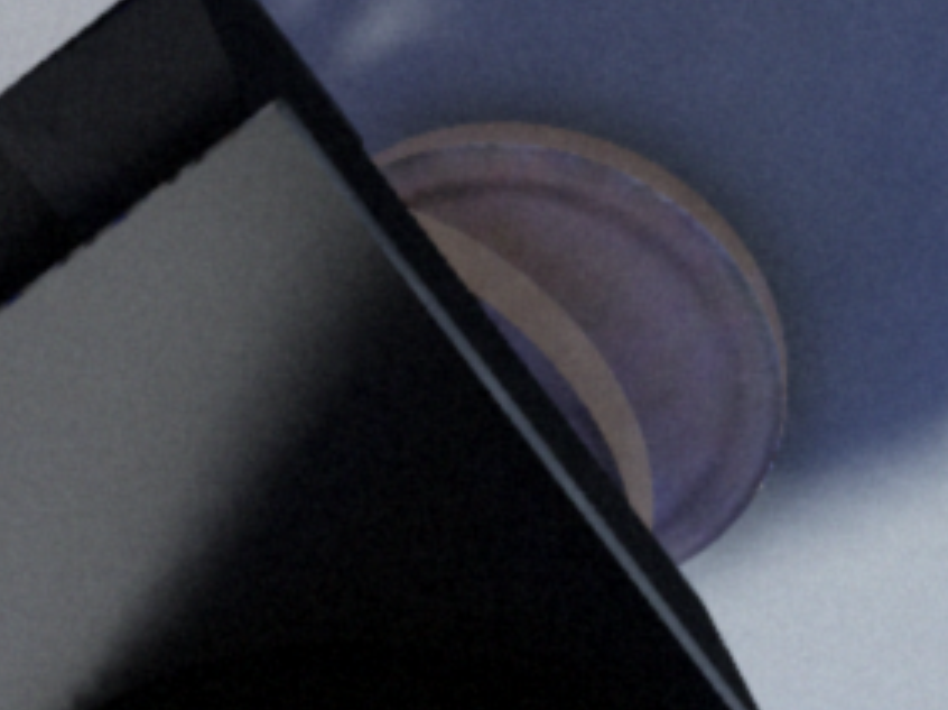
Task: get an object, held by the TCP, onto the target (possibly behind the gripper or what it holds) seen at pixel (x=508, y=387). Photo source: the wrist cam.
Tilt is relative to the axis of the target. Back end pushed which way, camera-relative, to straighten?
Toward the camera.
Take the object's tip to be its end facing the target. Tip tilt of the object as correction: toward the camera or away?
As correction, the tip should be tilted 11° away from the camera.
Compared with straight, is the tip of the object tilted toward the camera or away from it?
The tip is tilted 11° toward the camera.
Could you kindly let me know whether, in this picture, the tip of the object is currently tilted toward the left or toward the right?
The tip is tilted toward the right.
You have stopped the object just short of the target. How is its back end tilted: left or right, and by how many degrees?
Left, 7°
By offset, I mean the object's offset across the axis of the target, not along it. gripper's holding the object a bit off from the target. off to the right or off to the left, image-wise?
to the left
